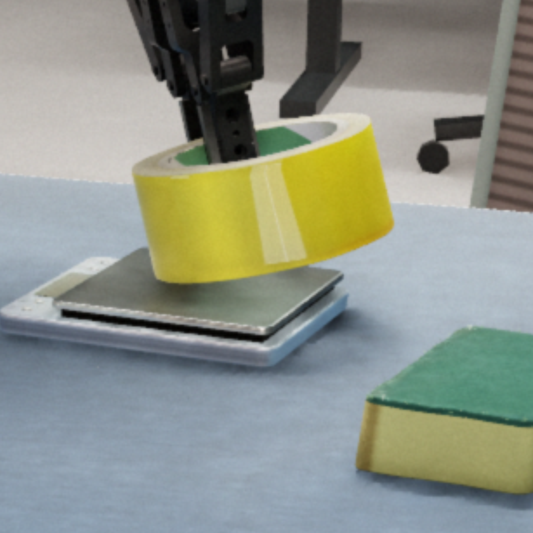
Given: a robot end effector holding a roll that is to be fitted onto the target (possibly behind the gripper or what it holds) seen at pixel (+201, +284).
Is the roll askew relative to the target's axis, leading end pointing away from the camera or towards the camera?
towards
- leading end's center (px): (275, 248)
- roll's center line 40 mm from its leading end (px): (256, 157)
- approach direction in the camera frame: [-0.03, 0.97, 0.22]
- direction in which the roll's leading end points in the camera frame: [0.20, 0.97, 0.16]
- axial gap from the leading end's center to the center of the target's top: 17.0 mm
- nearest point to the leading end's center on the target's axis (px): (202, 246)
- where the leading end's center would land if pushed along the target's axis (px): (274, 286)
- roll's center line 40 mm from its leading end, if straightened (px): (278, 156)
